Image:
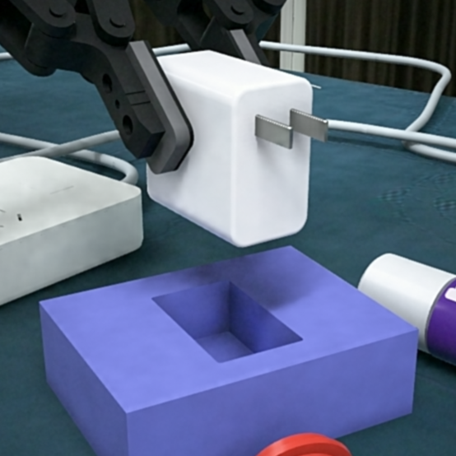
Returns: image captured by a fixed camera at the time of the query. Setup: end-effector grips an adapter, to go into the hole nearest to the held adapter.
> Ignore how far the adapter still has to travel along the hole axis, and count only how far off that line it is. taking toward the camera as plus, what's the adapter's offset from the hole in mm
-5.2 mm
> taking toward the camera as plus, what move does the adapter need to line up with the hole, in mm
+5.2 mm
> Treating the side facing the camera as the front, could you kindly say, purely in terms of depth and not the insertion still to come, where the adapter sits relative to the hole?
Behind it
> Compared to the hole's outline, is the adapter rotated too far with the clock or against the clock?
against
